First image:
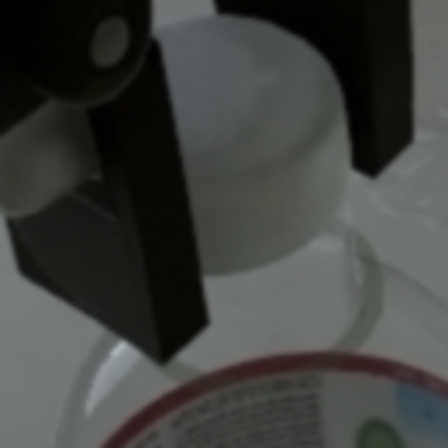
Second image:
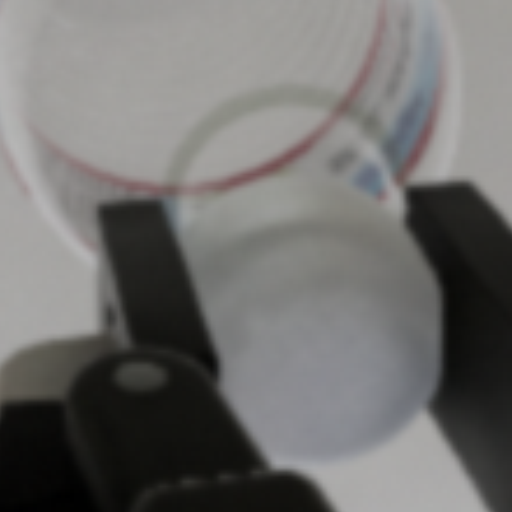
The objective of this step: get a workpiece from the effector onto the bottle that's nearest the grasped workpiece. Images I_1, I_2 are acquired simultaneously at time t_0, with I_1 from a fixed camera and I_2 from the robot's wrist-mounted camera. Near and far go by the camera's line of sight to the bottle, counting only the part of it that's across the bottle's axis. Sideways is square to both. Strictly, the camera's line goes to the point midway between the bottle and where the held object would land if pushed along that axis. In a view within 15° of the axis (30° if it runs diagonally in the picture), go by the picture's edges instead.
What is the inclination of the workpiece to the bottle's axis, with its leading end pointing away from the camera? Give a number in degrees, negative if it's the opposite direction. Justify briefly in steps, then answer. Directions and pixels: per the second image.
If it were straight, the workpiece would be seen about 30° from end-on
It's seen about 27° from end-on
Its tail end leans 30 - 27 = 3° closer to the camera, so its leading end points farther from the camera
Answer: 3

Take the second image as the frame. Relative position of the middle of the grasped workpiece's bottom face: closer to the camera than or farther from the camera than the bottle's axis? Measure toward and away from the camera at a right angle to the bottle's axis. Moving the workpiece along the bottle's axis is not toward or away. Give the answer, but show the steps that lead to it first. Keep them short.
The second image: leading end at [289, 300], bottle at [305, 244]
The first image: leading end at [216, 179], bottle at [242, 226]
Let g be the gap along the axis, d the offset away from the second image's camera, and s the offset to the right in the second image
s ≈ -4.1 mm
In the second image it looks 4.5 mm out along the axis: 0.47 g + 0.88 d + 0.02 s = 4.5
In the first image it looks 5.3 mm out along the axis: 0.72 g + 0.31 d - 0.62 s = 5.3
Solving: g = 2.1 mm, d = 4.1 mm
Answer: farther
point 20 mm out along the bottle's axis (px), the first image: [213, 78]
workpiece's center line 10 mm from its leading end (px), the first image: [205, 108]
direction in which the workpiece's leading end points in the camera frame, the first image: [0.04, 0.66, 0.75]
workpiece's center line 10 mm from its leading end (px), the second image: [309, 343]
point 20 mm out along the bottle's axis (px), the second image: [352, 336]
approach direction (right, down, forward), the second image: [-0.02, -0.30, 0.95]
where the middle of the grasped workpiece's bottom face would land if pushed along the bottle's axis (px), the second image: [285, 290]
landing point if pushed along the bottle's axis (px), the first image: [219, 194]

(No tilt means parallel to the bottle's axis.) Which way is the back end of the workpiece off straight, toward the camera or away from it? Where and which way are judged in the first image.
Toward the camera, by 2°.

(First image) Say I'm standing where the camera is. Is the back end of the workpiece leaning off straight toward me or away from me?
Toward
